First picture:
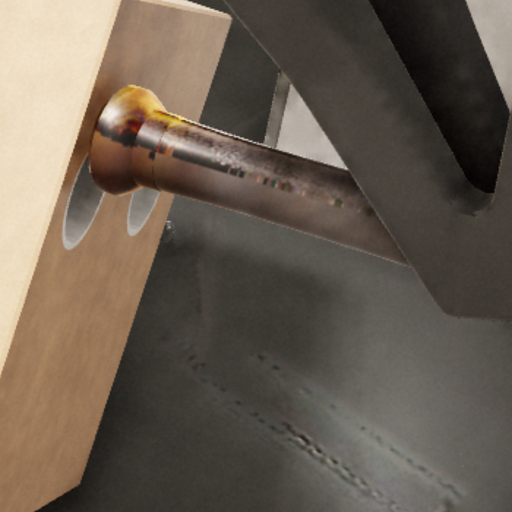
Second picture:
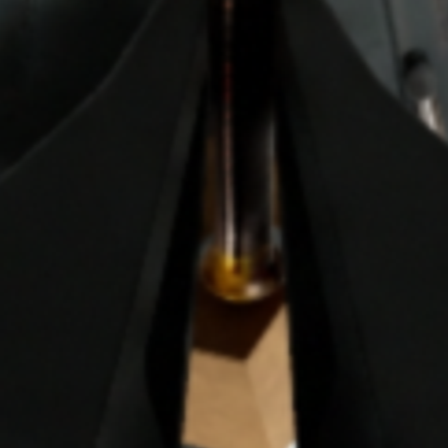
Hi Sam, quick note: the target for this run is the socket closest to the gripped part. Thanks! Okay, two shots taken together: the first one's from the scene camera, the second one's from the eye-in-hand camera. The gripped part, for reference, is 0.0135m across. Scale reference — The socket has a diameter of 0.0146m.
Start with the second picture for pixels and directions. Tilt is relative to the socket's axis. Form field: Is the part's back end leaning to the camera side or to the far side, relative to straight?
The back end leans 10° to the camera side.
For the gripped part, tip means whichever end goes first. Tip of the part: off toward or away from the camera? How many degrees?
Away, 10°
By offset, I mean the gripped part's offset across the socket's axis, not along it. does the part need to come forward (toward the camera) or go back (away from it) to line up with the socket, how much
back, 8.6 mm
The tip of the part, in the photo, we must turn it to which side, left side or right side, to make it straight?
right
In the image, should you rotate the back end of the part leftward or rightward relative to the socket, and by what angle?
Leftward, 8°
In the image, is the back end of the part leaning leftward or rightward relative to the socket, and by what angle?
Rightward, 8°
